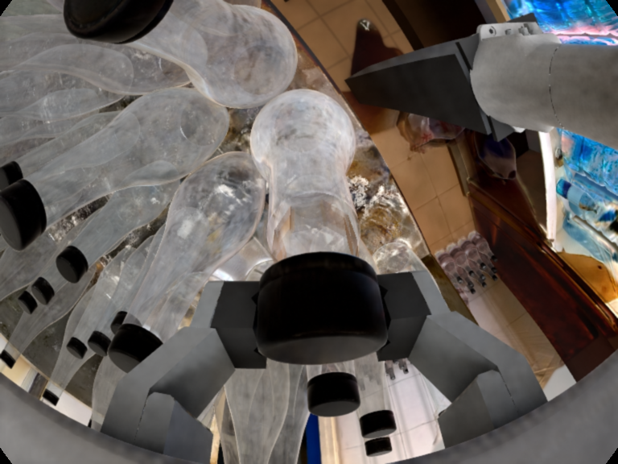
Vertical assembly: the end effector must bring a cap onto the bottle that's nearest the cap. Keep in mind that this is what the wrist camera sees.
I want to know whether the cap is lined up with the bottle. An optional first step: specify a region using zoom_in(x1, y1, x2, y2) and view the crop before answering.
zoom_in(220, 190, 470, 440)
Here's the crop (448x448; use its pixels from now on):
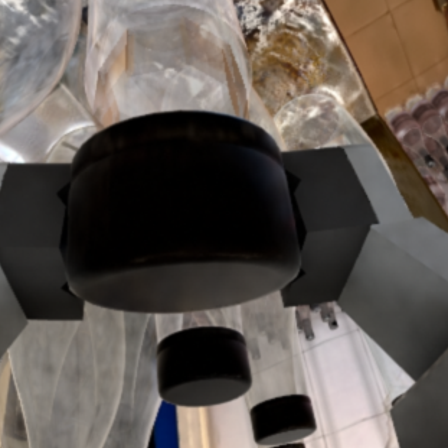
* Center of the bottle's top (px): [174, 127]
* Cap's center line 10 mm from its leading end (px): [181, 237]
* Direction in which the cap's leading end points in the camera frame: [-0.04, -0.76, 0.65]
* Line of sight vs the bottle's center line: 37 deg
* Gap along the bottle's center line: 6.6 mm
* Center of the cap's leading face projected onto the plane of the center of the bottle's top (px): [173, 143]
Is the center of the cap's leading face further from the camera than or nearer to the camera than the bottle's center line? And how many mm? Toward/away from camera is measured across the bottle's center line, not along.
3.0 mm further
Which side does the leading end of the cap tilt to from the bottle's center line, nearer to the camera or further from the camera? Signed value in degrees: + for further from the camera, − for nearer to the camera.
-19
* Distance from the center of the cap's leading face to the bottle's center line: 3.0 mm
